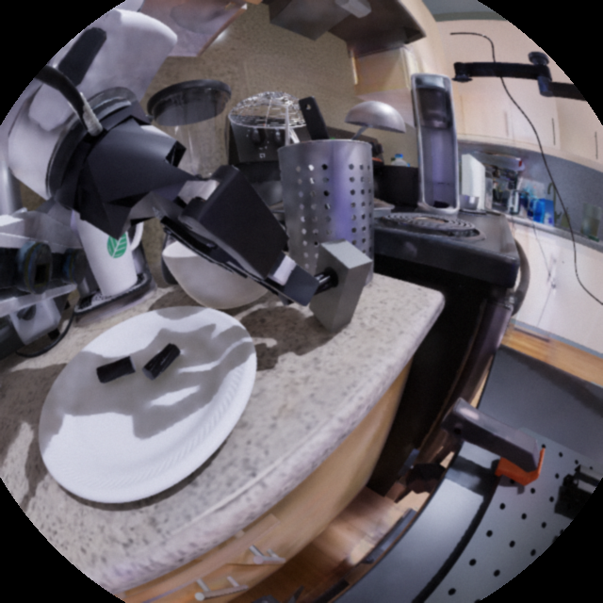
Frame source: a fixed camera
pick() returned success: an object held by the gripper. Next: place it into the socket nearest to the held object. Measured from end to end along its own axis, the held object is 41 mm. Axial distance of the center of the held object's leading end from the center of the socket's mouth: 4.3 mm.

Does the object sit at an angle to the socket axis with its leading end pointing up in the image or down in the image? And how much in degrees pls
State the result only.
0.1° down
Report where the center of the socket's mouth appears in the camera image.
(331, 277)
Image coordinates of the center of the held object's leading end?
(326, 280)
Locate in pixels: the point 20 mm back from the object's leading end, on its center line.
(305, 287)
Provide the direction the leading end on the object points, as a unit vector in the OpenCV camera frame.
[0.84, -0.32, 0.44]
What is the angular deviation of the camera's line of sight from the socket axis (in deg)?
55.0
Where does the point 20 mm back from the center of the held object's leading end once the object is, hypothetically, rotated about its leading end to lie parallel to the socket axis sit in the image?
(305, 287)
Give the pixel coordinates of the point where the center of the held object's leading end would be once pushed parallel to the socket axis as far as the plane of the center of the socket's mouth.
(330, 279)
